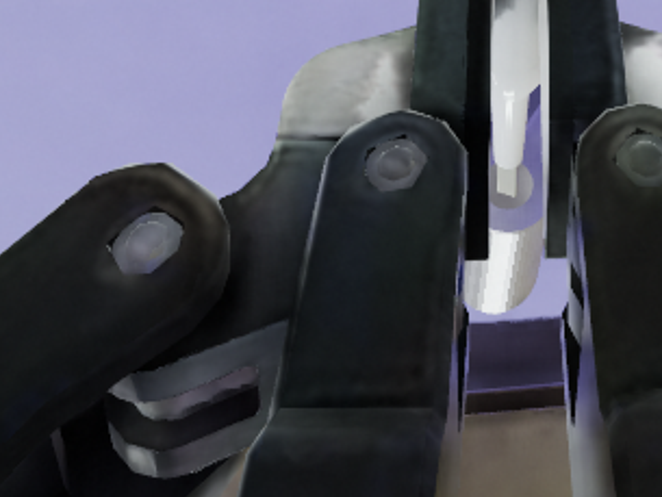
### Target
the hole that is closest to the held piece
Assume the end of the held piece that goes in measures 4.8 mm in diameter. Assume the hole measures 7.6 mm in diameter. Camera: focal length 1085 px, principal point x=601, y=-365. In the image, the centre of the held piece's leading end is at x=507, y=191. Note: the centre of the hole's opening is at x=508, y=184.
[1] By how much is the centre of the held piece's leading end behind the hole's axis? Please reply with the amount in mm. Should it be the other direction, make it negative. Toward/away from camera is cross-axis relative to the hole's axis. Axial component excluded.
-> -5.9

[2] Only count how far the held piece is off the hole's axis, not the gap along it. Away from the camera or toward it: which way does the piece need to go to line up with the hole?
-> away

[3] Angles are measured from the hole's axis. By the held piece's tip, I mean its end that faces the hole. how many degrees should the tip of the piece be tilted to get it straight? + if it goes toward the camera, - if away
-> -7°

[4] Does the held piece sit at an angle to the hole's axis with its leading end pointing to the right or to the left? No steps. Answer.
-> Right

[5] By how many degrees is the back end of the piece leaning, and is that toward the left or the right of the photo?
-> 5°, toward the left.
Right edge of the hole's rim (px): x=532, y=187
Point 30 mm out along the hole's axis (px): x=525, y=71
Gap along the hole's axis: 9.3 mm
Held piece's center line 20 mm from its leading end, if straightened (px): x=519, y=114
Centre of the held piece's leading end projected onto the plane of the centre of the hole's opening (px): x=502, y=223
